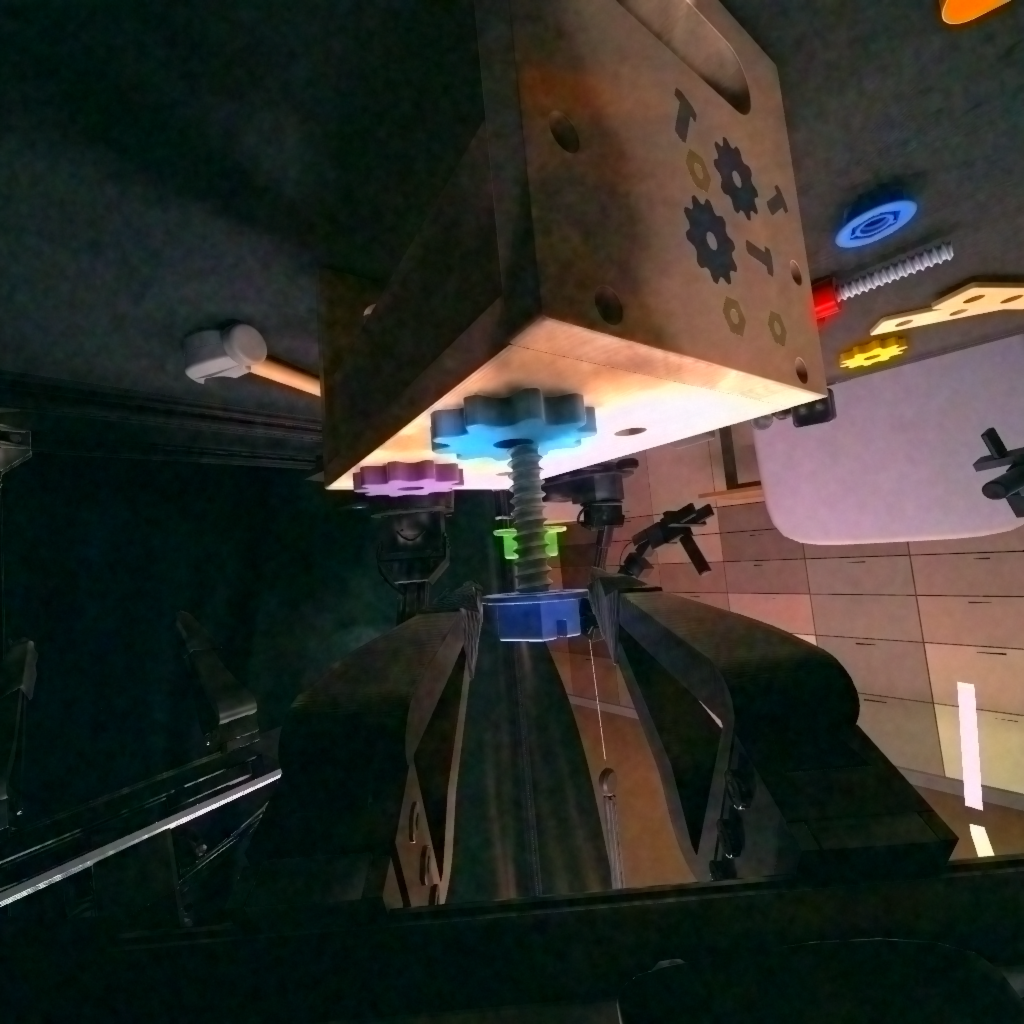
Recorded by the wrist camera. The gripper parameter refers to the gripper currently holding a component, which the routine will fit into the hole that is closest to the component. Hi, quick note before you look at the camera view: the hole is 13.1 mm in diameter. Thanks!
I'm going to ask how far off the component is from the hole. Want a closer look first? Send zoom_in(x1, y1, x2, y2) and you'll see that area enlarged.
zoom_in(420, 410, 580, 570)
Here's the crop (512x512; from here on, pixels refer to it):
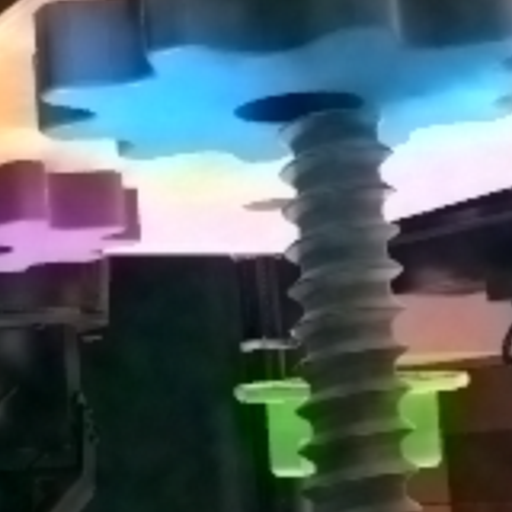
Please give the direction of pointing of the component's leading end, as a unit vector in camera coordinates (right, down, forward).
[-0.07, -0.99, 0.15]
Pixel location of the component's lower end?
[328, 121]
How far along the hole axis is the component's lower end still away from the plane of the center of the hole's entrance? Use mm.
2 mm
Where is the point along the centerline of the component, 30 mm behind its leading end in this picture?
[349, 413]
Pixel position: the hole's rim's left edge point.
[234, 114]
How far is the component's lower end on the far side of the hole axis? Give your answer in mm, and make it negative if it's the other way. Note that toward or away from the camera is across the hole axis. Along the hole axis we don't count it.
0
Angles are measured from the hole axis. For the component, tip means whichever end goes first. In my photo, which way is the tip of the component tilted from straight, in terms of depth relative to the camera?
Away from the camera
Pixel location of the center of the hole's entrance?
[298, 108]
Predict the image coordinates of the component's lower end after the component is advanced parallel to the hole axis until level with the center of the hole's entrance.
[327, 105]
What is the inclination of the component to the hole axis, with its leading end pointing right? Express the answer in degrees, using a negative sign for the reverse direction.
+1
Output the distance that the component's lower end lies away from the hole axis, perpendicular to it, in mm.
3 mm
